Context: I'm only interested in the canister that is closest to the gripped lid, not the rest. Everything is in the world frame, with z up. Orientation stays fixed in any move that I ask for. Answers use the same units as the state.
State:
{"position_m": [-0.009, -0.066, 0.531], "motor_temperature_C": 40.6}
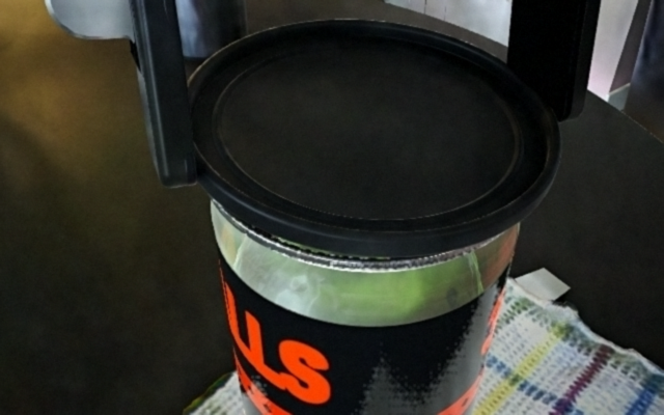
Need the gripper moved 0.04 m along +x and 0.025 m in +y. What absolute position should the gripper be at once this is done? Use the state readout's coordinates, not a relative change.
[0.031, -0.041, 0.531]
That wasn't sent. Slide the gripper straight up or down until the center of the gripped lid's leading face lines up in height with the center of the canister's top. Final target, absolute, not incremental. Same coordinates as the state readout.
[-0.009, -0.066, 0.526]
